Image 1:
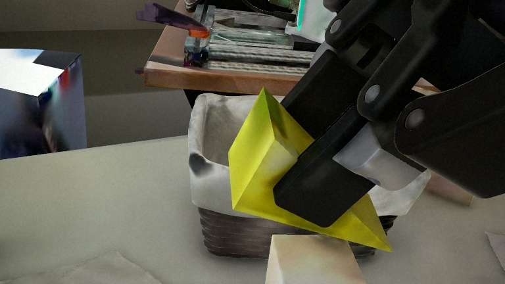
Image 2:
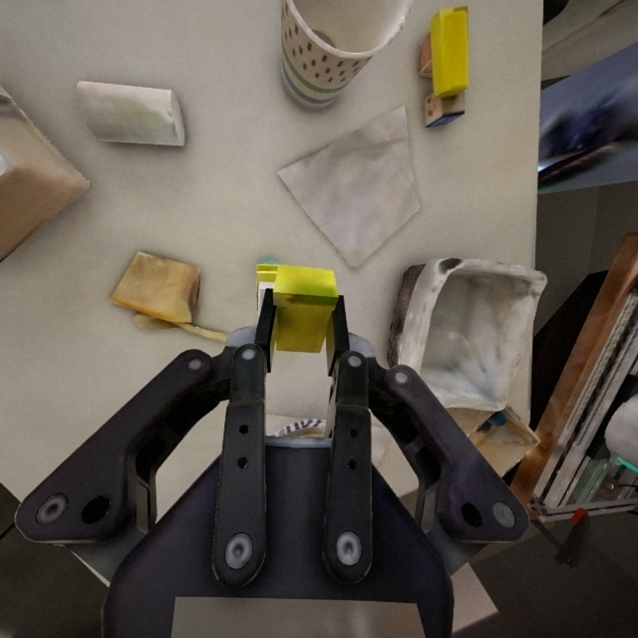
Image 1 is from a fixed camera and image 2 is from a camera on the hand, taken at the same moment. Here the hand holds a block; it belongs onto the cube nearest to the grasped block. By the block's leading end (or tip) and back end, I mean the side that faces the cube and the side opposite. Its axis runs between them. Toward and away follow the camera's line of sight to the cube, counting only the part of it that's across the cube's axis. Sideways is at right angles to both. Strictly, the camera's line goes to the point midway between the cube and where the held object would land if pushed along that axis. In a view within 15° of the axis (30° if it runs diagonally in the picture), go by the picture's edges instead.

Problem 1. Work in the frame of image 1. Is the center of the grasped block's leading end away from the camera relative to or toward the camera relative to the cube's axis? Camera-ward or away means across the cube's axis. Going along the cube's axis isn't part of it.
away
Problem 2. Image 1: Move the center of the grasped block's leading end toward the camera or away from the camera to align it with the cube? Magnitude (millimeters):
8.8 mm toward
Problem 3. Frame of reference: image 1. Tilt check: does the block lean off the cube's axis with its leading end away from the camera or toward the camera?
away
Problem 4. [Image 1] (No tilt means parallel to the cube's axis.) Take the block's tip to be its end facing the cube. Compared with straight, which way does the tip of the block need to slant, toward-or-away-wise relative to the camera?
Toward the camera
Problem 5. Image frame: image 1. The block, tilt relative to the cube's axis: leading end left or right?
left
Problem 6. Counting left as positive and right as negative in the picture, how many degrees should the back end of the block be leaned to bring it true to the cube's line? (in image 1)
20°
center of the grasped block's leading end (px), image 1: (308, 201)
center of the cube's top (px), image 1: (317, 259)
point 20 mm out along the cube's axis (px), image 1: (327, 212)
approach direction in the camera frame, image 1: [-0.10, 0.89, 0.45]
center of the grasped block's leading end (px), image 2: (301, 313)
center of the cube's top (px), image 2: (281, 311)
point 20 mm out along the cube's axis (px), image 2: (284, 320)
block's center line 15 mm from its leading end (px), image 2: (301, 329)
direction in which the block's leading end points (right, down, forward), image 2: [-0.04, -0.58, 0.82]
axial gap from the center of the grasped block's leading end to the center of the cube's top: 16.8 mm
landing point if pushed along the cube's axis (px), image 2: (297, 306)
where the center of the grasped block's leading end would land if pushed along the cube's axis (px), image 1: (301, 240)
